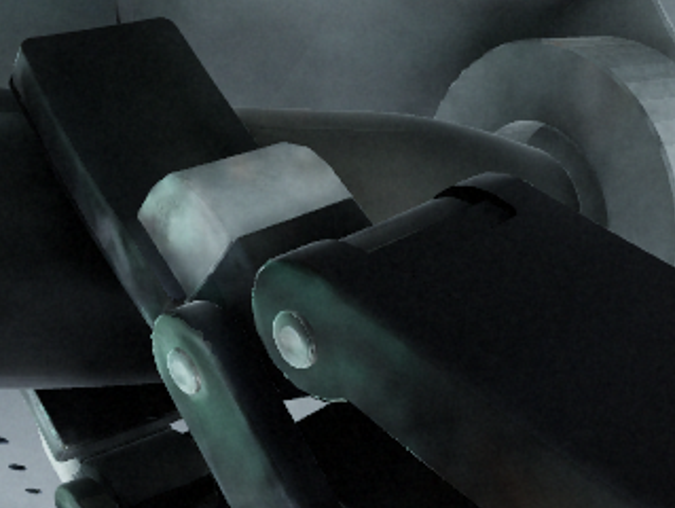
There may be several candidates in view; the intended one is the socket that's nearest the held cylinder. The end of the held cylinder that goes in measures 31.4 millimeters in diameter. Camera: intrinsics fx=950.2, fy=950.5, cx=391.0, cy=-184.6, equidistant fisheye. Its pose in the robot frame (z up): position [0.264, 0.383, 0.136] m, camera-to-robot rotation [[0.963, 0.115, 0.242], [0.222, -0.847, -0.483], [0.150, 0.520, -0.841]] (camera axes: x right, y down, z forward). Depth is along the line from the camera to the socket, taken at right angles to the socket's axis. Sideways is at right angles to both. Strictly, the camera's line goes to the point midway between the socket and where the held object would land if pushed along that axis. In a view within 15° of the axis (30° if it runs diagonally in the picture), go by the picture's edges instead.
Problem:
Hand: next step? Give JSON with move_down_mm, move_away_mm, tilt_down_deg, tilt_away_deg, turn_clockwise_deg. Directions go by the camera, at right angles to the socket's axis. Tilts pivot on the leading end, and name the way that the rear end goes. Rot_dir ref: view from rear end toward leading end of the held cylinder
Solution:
{"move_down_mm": 0.4, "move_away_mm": 2.6, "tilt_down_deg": 3, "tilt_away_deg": 0, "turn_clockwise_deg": 0}
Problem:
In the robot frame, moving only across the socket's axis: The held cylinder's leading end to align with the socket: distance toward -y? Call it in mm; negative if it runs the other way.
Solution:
2.4
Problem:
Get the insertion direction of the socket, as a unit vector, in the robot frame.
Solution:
[0.93, -0.21, -0.30]
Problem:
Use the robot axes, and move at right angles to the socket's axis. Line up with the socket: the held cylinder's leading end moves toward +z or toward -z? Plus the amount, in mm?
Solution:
-z, 0.8 mm
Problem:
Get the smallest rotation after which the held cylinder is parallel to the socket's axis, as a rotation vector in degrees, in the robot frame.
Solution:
[1, 3, 2]
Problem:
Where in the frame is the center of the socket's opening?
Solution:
(530, 220)
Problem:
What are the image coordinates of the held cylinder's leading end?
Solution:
(535, 217)
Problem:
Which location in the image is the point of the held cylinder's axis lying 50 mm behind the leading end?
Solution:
(286, 237)
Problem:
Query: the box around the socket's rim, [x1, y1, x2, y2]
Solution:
[464, 120, 608, 318]
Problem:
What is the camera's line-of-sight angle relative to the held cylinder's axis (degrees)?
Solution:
46.0 degrees
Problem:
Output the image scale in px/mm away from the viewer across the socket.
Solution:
3.9
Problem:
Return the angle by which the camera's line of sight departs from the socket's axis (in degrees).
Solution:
46.4 degrees
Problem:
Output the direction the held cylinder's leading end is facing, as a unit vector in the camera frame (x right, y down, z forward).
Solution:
[0.81, 0.19, 0.55]
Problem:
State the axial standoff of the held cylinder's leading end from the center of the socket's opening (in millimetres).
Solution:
1.2 mm
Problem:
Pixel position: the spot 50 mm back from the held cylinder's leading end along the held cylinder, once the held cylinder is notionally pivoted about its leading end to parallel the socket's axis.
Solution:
(288, 257)
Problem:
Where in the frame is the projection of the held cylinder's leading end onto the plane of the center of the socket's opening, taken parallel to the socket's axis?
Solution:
(540, 216)
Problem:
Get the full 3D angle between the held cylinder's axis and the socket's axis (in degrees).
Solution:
3.5 degrees
